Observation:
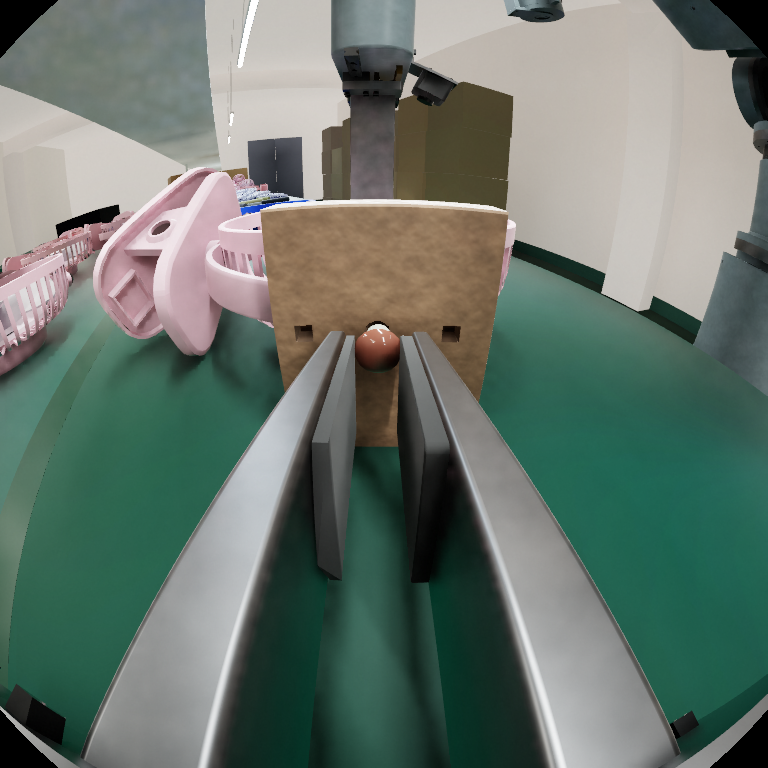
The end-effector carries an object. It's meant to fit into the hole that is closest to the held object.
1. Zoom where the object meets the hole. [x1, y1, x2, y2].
[340, 300, 440, 400]
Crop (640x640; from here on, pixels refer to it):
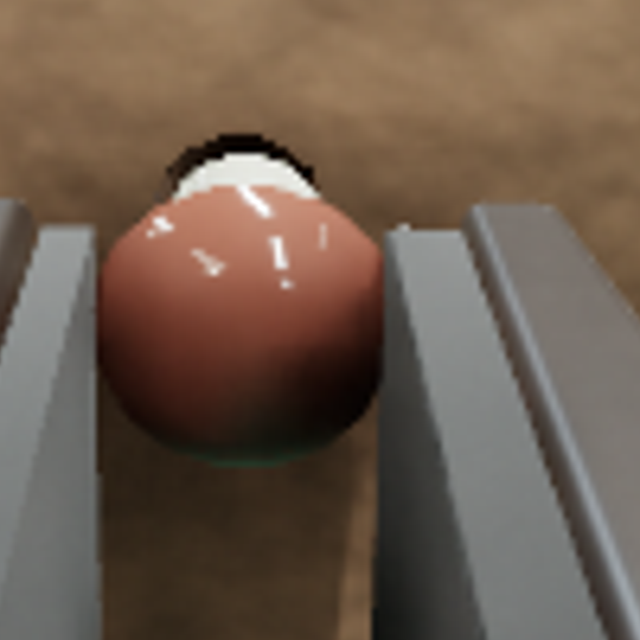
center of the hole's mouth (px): [239, 213]
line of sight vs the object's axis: 26.5°
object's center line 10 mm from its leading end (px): [245, 336]

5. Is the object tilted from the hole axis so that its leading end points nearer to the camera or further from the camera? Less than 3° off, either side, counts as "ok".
ok

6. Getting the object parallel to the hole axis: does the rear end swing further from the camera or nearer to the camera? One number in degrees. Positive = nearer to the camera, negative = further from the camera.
0.1
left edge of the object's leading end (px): [167, 224]
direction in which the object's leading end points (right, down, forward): [-0.01, -0.57, 0.82]
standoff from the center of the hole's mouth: 4.3 mm

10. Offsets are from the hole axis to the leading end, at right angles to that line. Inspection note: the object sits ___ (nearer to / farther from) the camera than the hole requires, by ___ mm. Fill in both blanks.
Nearer to, 1.5 mm

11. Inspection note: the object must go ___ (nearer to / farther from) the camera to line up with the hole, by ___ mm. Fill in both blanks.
Farther from, 1.5 mm
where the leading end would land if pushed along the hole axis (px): [246, 183]
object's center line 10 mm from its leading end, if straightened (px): [244, 336]
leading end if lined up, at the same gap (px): [238, 255]
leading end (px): [245, 224]
